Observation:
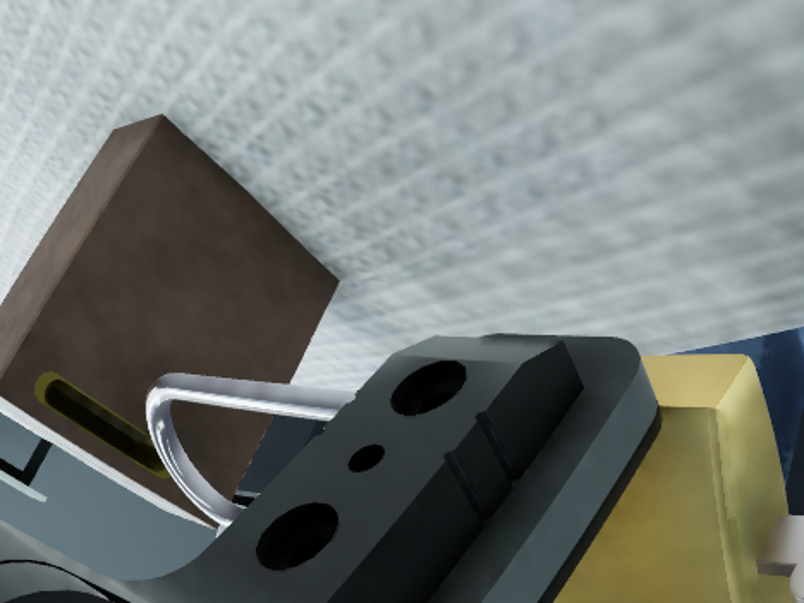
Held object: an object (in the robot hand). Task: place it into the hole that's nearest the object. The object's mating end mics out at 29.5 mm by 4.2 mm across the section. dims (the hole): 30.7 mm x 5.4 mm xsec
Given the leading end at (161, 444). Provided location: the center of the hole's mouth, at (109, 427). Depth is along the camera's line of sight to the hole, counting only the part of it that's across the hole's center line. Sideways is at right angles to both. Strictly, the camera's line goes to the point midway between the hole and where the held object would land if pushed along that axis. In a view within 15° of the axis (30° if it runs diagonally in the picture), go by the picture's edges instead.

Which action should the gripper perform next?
Roll the object 31° counterclockwise, as seen from its tail end. Then slide it straight in.

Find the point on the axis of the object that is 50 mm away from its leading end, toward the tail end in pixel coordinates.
(362, 487)

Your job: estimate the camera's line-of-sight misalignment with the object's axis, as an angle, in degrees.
32°

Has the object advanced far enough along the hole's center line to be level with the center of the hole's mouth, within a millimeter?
no

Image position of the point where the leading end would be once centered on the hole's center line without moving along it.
(161, 442)

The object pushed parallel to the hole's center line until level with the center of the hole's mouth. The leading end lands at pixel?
(108, 429)
